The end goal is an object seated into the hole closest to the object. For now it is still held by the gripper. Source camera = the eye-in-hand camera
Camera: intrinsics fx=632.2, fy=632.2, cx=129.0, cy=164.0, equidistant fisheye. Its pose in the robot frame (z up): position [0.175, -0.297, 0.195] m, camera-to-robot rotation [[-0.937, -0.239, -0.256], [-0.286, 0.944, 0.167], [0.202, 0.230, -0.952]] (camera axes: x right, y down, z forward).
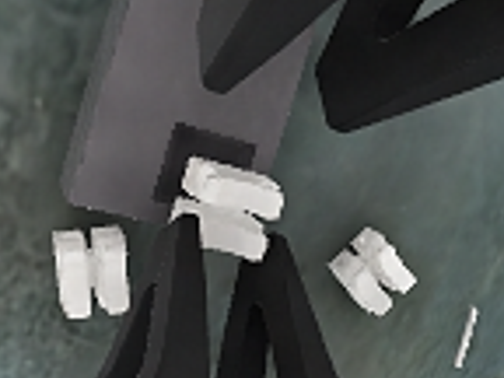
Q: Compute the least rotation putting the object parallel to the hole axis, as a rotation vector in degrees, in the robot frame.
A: [2, 0, 0]
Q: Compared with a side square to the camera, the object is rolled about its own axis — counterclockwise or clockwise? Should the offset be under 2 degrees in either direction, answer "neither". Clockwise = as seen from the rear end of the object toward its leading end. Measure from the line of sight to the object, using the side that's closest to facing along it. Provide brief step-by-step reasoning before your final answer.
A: Across its leading end, its midline runs from (204, 234) to (229, 165)
Square to the camera, that would run from (190, 227) to (242, 173)
So it's rolled about 27° counterclockwise
=> counterclockwise
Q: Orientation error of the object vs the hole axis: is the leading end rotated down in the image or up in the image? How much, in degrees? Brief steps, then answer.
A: Leading end at (216, 200)
10 mm back along its center line: (231, 215)
If it were straight, that would be at (232, 213)
The difference has a component of 1.1 px down in the image
At about 4.46 px/mm, that's 1.1 / 4.46 = 0.2 mm
Its rear end leans asin(0.2 / 10) = 1° that way, so its leading end points up in the image
=> 1 degree up
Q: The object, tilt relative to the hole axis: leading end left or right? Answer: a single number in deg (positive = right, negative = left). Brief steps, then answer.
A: Leading end at (216, 200)
10 mm back along its center line: (231, 215)
If it were straight, that would be at (232, 213)
The difference has a component of 0.6 px left
At about 4.38 px/mm, that's 0.6 / 4.38 = 0.1 mm
Its rear end leans asin(0.1 / 10) = 1° that way, so its leading end points right
=> 1
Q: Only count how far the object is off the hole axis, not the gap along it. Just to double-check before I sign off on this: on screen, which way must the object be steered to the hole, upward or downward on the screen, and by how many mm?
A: Upward, 6.1 mm
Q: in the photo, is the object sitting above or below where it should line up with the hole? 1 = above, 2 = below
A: 2
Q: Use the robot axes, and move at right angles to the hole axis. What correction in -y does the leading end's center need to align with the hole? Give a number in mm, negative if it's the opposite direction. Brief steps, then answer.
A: Move right ≈ -2.1 mm, along [-0.96, -0.29, 0.00]
Move down in the image ≈ -6.1 mm, along [-0.29, 0.96, 0.00]
y: -2.1 × -0.29 + -6.1 × 0.96 = -5.2 mm
=> 5.2
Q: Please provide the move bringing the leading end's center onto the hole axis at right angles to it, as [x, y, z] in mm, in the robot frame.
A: [3.8, -5.2, 0.0]
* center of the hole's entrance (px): (205, 172)
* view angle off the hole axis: 23 degrees
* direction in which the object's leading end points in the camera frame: [-0.19, -0.25, 0.95]
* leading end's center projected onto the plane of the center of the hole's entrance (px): (213, 197)
